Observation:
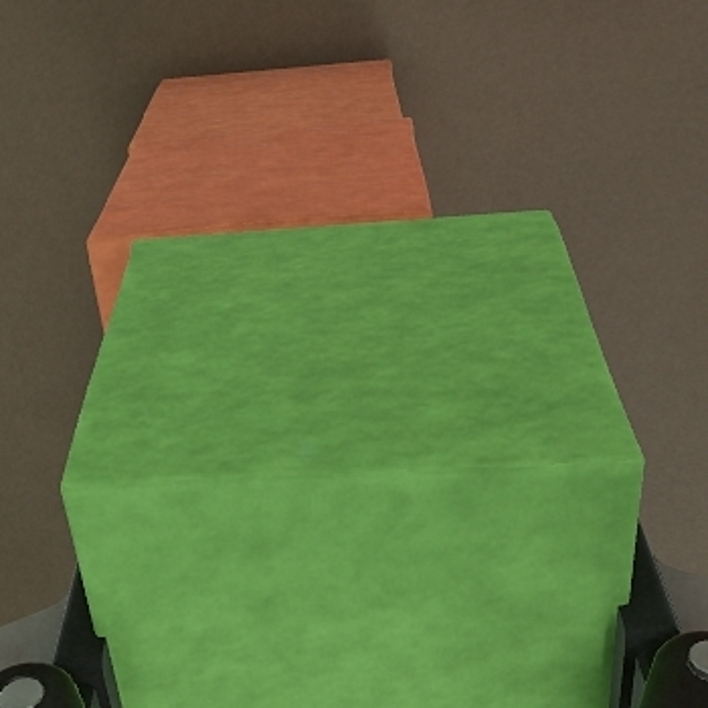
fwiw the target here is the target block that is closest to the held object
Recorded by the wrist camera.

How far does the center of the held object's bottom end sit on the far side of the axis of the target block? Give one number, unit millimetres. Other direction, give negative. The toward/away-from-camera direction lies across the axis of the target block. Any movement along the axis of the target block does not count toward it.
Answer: -12.3
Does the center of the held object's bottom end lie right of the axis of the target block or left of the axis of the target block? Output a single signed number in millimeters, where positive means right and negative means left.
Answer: 13.2
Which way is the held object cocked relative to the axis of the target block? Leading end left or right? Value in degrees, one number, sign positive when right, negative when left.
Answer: -1.5
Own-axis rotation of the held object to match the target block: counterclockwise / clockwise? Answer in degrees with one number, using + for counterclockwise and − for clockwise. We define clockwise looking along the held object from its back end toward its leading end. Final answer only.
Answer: 1.4
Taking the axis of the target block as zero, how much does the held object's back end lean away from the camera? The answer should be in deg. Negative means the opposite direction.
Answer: 4.7
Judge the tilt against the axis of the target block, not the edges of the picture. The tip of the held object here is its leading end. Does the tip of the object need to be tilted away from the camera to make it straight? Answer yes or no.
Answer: yes
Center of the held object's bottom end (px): [349, 398]
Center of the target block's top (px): [274, 378]
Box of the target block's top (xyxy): [81, 205, 446, 525]
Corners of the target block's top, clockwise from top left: [81, 236], [433, 205], [446, 505], [139, 525]
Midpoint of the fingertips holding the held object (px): [352, 497]
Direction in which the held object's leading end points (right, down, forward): [0.03, -0.58, 0.82]
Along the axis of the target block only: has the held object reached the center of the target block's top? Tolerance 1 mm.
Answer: No
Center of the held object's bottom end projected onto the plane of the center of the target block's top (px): [348, 322]
